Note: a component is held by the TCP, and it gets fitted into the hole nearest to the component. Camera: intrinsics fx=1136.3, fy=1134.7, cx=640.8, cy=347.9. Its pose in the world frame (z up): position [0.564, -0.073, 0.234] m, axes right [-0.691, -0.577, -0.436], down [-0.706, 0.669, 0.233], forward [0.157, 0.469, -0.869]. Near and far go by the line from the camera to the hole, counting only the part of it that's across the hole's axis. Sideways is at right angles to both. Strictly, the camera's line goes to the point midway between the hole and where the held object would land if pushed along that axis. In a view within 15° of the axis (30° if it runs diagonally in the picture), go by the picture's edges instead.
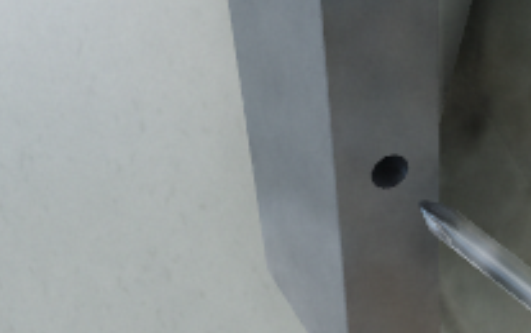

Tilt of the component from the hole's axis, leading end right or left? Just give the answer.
Left
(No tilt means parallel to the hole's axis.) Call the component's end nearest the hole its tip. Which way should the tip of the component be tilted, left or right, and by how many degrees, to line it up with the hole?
Right, 11 degrees
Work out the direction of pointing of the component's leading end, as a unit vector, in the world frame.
[0.96, 0.22, -0.15]
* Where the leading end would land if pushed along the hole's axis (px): (413, 194)
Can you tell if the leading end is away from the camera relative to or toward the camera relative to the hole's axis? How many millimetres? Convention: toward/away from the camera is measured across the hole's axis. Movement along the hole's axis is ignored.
7.7 mm away
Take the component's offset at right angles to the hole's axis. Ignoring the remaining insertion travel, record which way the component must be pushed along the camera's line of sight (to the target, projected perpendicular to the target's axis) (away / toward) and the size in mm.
Toward, 7.7 mm
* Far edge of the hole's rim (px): (399, 183)
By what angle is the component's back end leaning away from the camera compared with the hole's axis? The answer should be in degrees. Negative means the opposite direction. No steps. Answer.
8
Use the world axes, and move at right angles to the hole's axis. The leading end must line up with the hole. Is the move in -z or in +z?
+z
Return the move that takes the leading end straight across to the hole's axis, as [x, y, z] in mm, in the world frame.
[3.1, -3.5, 6.2]
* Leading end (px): (420, 202)
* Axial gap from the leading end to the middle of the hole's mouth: 2.7 mm
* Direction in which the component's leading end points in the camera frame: [-0.73, -0.56, 0.39]
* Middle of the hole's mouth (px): (389, 171)
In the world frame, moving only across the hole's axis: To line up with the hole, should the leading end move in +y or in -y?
-y
